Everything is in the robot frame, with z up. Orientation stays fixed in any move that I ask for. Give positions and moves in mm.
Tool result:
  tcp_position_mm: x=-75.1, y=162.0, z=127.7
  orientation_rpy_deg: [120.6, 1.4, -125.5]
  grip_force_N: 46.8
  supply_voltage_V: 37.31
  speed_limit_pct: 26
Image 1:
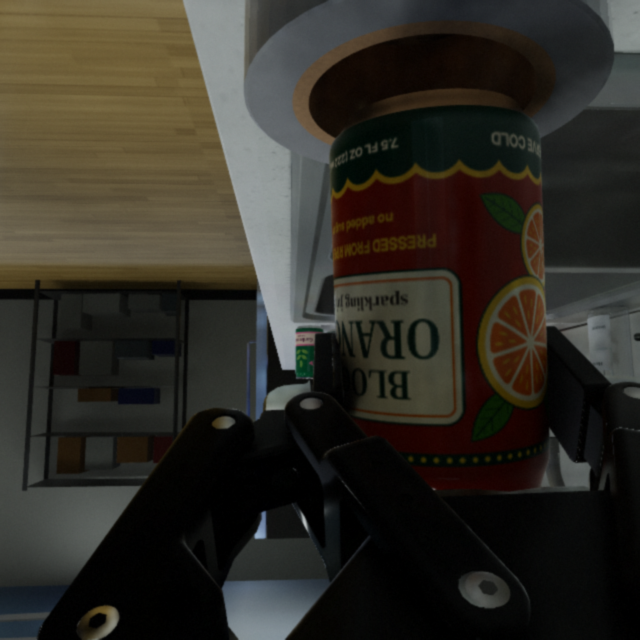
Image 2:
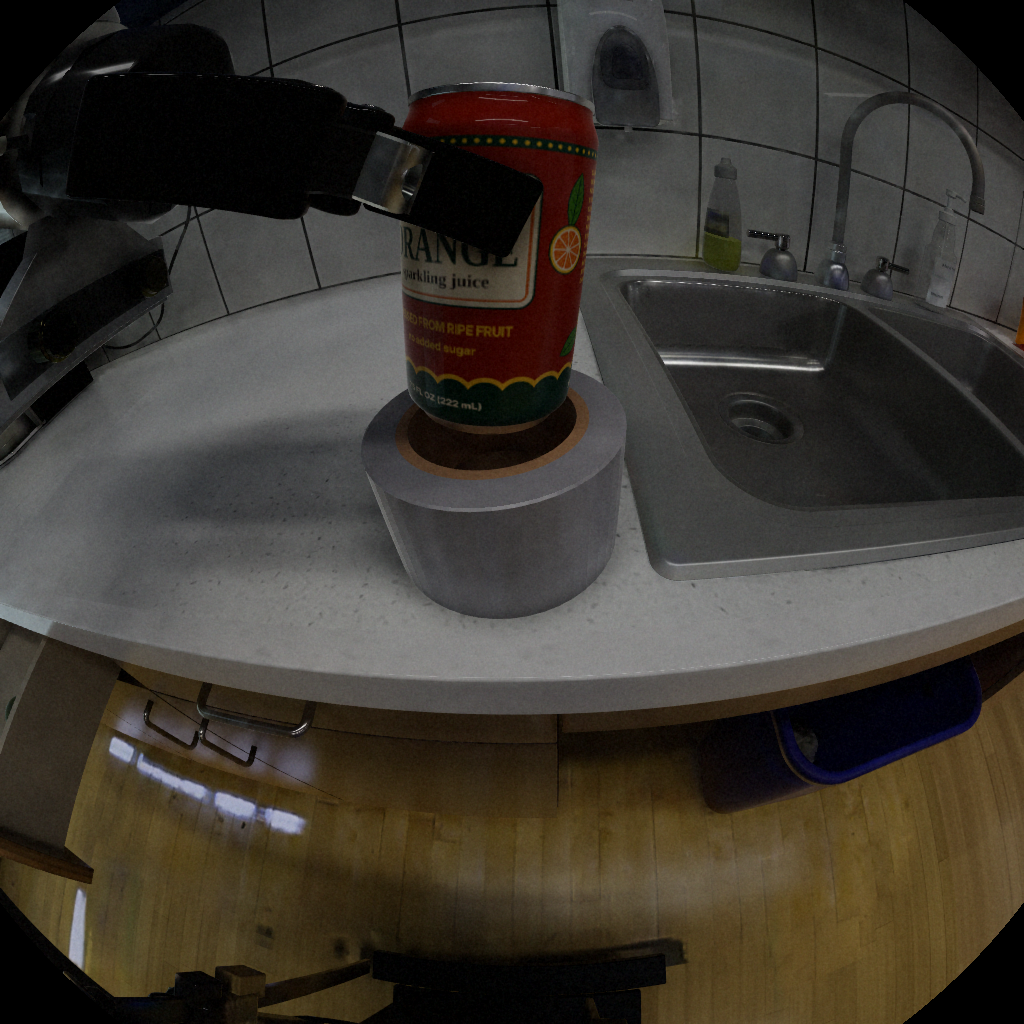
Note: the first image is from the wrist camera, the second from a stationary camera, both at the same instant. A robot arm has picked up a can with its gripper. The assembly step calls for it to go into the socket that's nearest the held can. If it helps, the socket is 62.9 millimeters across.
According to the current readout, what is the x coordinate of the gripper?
-75.1 mm
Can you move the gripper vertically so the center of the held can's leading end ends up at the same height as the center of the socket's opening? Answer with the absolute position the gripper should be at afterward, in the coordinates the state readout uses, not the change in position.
x=-75.1, y=162.0, z=122.3
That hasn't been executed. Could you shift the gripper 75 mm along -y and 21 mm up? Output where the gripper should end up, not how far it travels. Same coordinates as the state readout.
x=-75.1, y=87.0, z=148.7
